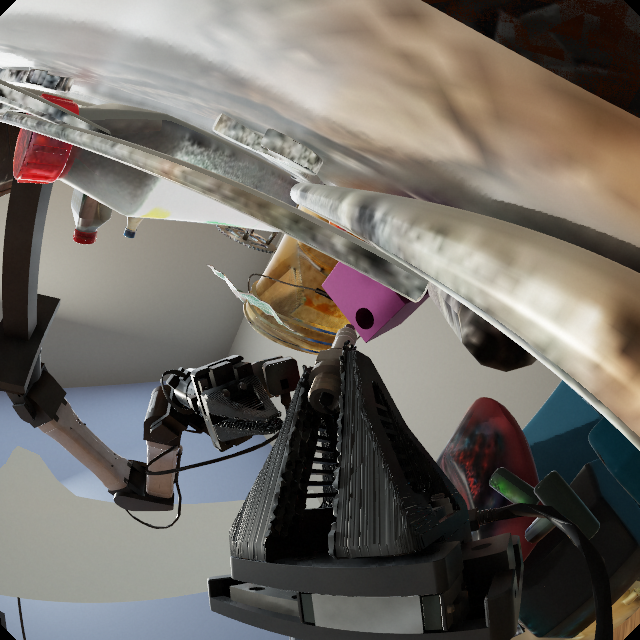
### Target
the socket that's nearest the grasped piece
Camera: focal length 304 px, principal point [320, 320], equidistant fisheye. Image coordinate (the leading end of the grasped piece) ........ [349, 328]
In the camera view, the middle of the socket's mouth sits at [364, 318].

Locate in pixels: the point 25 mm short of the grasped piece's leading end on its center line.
[341, 354]
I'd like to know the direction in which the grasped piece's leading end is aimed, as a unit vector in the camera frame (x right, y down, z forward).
[0.23, -0.45, 0.86]
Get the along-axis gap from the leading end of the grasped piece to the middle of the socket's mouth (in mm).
10.7 mm
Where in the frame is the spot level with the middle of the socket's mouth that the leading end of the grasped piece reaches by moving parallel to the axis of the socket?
[361, 323]
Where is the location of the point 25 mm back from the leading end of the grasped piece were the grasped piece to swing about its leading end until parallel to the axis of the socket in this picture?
[316, 342]
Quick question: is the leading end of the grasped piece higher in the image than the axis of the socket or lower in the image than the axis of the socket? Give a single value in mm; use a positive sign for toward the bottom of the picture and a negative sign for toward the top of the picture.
1.5
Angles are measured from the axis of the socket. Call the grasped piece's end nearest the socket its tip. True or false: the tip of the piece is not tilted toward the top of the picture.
False
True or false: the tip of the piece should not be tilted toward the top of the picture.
True
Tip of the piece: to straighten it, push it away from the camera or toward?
Toward
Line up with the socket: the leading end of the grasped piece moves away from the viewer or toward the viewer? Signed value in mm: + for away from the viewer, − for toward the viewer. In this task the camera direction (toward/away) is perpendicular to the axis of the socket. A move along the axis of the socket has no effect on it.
-3.3
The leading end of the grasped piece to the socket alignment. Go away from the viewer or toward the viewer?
Toward
